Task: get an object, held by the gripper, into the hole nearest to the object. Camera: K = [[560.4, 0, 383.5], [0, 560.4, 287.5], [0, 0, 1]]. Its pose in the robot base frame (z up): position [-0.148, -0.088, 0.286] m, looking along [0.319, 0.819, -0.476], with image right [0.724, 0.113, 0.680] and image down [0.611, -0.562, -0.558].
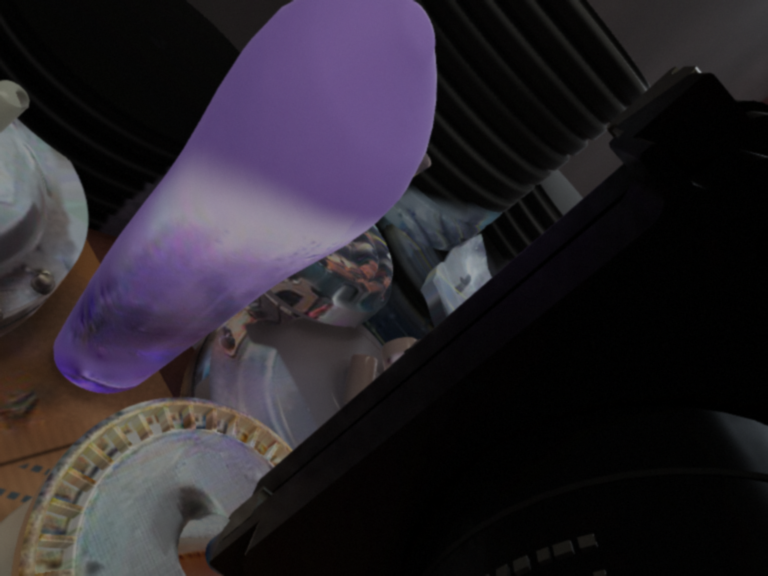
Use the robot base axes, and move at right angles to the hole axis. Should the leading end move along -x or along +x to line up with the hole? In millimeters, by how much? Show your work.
Move toward the bottom of the picture ≈ -3.6 mm, along [0.80, -0.60, 0.00]
Move to the far side ≈ -0.3 mm, along [0.60, 0.80, 0.00]
x: -3.6 × 0.8 + -0.3 × 0.6 = -3.1 mm
=> 3.1 mm -x

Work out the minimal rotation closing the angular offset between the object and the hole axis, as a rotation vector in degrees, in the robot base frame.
[4, 2, 0]

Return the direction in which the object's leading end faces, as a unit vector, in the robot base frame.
[0.03, -0.07, -1.00]
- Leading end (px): x=221, y=555
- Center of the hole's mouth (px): x=212, y=549
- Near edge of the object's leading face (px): x=207, y=564
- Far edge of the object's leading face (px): x=235, y=546
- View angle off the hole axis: 34 degrees
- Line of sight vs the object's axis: 37 degrees
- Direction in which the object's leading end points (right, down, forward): [-0.67, 0.61, 0.43]
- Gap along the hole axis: 3.2 mm
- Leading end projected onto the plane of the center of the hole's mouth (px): x=217, y=558
